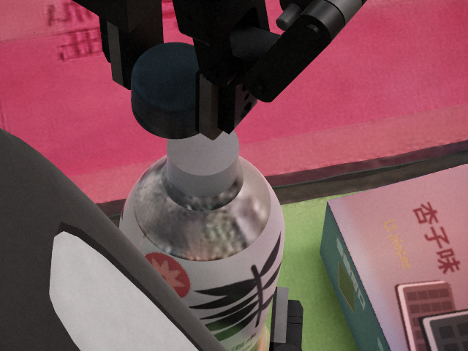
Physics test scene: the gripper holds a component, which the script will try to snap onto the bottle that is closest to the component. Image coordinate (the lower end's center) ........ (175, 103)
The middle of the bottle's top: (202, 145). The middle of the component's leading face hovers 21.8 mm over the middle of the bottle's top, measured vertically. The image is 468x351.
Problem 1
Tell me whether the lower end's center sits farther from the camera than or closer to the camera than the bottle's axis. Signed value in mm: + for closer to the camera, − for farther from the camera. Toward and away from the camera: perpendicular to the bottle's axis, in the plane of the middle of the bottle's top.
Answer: -3
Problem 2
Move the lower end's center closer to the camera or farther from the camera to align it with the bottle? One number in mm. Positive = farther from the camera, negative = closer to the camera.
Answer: -3
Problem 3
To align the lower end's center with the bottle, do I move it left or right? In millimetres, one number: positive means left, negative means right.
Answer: -10
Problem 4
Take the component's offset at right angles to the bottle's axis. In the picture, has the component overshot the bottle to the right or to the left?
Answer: It has overshot to the left.
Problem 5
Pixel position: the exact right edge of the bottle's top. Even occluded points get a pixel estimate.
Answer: (239, 144)
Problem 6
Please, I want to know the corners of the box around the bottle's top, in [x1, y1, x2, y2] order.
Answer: [167, 115, 239, 175]
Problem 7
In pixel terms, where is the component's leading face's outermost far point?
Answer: (175, 68)
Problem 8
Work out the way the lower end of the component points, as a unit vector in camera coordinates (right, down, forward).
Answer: [-0.02, 0.55, 0.84]
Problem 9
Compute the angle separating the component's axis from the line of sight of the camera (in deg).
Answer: 36
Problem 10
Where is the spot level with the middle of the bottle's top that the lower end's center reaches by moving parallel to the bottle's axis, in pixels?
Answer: (176, 138)
